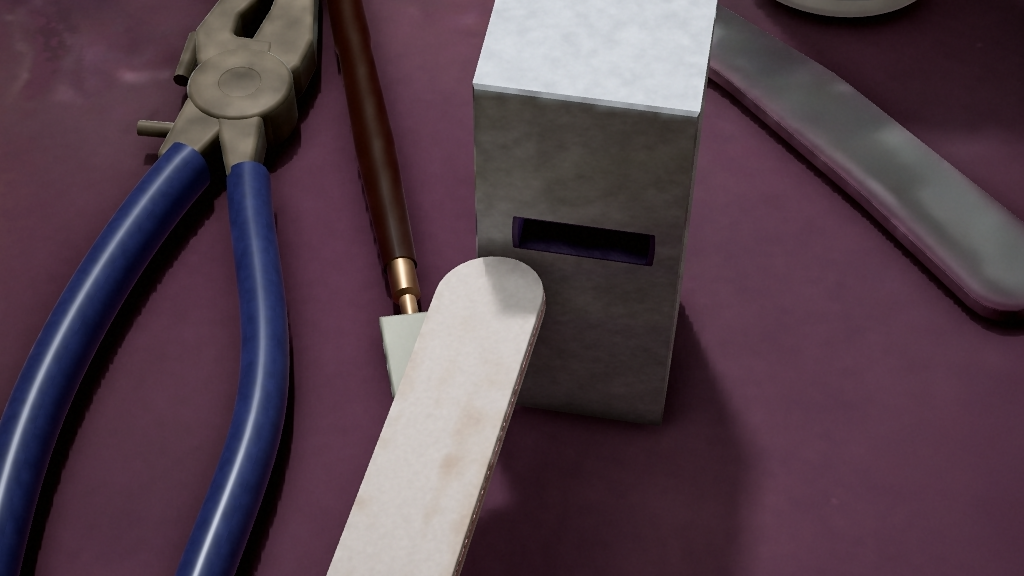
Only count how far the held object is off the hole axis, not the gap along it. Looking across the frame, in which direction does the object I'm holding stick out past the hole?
To the left.
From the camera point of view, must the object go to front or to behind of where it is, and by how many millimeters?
To front, 8 mm
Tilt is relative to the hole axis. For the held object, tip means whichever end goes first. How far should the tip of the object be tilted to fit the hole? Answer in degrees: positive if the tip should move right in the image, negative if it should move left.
-5°
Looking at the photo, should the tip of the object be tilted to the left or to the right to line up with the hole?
To the left.
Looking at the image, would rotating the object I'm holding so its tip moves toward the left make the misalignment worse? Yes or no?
No
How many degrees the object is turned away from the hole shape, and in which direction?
8° counterclockwise
